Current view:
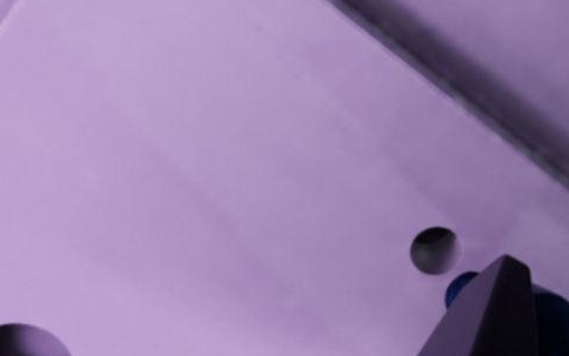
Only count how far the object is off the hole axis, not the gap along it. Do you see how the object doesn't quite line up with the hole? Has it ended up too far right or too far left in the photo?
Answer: It's ended up too far right.
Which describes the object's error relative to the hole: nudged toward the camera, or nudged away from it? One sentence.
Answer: It's nudged toward the camera.
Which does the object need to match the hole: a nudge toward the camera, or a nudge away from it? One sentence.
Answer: It needs a nudge away from the camera.
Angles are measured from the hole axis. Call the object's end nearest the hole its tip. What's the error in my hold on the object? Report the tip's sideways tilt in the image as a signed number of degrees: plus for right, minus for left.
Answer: -14°
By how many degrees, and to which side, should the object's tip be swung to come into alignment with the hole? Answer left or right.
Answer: 14 degrees, right
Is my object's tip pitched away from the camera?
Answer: Yes.
